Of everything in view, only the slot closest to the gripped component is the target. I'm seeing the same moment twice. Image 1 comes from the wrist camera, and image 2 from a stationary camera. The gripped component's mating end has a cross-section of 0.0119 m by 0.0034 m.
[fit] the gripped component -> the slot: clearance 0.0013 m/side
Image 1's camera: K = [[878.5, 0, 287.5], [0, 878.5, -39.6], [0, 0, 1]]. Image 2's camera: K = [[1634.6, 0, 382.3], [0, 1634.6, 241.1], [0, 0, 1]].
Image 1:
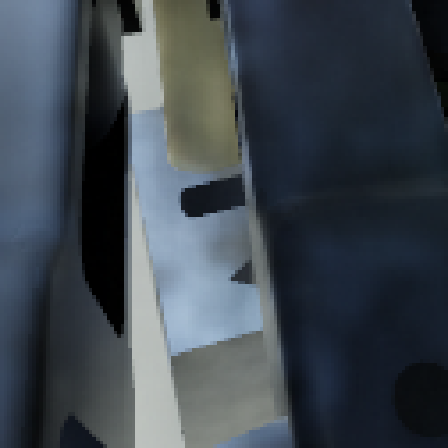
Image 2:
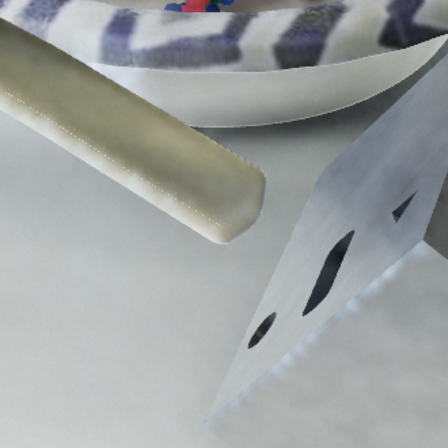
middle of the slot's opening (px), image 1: (223, 194)
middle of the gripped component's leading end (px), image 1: (208, 168)
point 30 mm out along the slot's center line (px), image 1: (216, 78)
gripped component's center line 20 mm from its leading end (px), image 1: (199, 70)
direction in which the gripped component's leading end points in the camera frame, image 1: [0.02, 0.84, 0.55]
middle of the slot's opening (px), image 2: (328, 272)
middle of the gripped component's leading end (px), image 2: (259, 216)
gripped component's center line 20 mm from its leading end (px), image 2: (115, 129)
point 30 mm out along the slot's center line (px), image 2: (136, 123)
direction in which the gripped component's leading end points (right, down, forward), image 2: [0.85, 0.52, 0.13]
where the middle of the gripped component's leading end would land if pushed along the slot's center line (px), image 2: (334, 275)
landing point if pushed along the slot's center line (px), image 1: (212, 210)
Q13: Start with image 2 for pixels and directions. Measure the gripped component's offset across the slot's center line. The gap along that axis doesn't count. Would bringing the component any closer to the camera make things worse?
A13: Yes
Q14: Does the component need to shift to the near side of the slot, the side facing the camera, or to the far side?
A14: far
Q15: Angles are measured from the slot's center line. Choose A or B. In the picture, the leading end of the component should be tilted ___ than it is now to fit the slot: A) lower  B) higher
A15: A
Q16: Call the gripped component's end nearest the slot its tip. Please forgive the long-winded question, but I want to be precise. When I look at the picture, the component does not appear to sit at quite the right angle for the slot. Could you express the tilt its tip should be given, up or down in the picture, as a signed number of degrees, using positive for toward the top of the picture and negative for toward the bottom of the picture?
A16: -6°
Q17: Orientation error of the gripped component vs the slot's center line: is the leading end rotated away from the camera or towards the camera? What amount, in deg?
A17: 7° towards
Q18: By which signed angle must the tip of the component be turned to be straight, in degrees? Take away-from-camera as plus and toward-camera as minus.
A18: +7°
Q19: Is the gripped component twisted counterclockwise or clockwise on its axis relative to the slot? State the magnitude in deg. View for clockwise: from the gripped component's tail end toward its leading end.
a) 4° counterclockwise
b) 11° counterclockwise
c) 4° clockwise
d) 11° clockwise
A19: d
